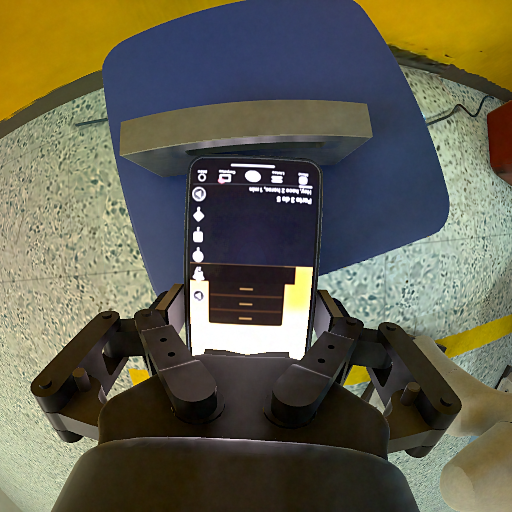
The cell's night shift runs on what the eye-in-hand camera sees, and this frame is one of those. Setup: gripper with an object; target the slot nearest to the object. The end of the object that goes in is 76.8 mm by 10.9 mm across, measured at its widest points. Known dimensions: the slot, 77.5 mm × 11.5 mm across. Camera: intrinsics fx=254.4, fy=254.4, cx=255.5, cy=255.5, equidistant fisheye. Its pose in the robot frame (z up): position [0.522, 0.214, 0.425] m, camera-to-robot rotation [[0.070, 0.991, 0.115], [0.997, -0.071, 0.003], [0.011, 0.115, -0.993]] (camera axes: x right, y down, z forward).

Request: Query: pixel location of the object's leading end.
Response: (256, 156)

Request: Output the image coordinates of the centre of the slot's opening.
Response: (255, 146)

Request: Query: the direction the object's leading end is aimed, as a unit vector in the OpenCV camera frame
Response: [0.04, -0.99, -0.12]

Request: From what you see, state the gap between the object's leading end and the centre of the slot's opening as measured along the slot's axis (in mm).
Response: 4.1

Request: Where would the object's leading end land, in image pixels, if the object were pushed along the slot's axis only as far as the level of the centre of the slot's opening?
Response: (255, 149)

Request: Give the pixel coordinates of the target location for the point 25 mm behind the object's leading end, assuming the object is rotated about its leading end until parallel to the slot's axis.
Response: (259, 199)

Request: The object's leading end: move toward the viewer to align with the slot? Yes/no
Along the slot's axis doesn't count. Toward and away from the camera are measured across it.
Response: Yes

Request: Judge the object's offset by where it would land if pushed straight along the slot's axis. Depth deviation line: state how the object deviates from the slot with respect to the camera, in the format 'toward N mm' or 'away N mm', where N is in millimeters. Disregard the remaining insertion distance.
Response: away 5.6 mm

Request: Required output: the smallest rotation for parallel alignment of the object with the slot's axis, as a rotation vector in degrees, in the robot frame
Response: [0, 0, 7]

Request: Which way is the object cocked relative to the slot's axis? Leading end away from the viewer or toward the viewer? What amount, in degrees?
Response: 0°

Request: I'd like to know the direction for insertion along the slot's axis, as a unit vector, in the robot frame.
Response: [-1.00, 0.00, 0.00]

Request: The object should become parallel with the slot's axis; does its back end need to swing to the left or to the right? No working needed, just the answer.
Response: Right

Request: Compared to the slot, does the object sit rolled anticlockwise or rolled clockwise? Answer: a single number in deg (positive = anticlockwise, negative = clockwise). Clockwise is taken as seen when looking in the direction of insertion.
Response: 0

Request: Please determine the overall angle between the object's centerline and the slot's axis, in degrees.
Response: 7
